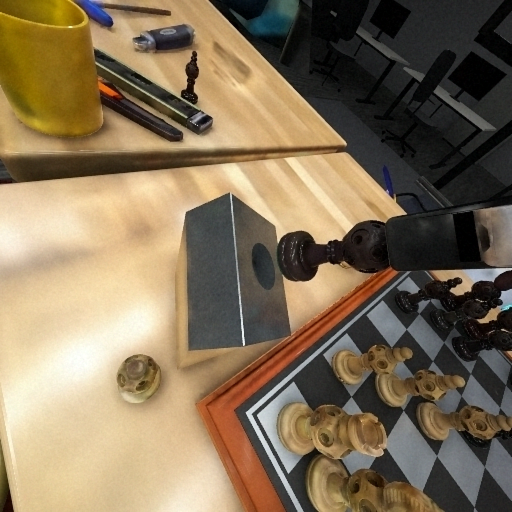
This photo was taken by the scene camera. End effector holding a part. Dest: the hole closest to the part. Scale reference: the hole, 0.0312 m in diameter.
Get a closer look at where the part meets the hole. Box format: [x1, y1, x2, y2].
[210, 170, 410, 370]
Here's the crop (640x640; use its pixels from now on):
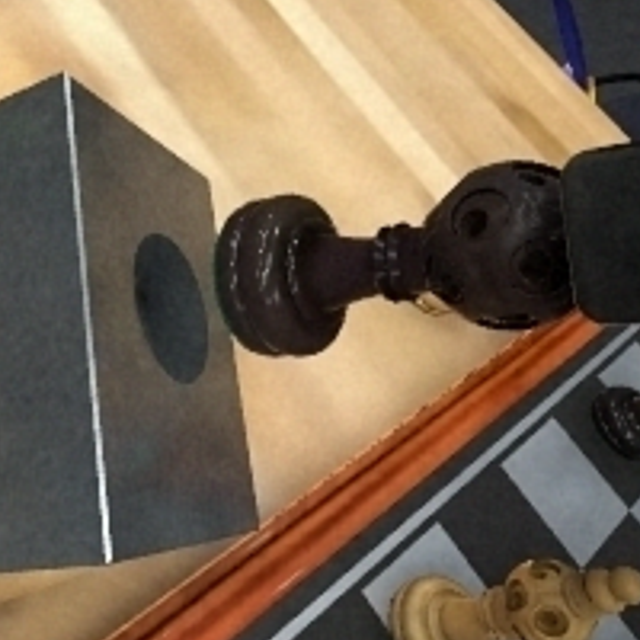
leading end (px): (260, 279)
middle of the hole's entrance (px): (173, 307)
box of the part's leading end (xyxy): [211, 202, 304, 356]
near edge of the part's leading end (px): (211, 288)
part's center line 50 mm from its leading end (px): (541, 244)
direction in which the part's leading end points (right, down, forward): [-0.71, 0.10, 0.70]

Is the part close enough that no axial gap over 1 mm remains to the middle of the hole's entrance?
no
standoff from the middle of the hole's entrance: 18.6 mm
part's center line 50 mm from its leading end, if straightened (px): (547, 205)
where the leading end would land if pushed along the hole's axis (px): (175, 300)

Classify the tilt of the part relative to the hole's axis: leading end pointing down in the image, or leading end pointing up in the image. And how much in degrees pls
up, 6.0°

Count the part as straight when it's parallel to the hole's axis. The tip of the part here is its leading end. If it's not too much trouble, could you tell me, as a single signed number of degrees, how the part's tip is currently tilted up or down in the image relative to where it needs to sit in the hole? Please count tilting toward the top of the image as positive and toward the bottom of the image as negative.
+6.0°

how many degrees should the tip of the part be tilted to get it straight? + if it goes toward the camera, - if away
+17.3°
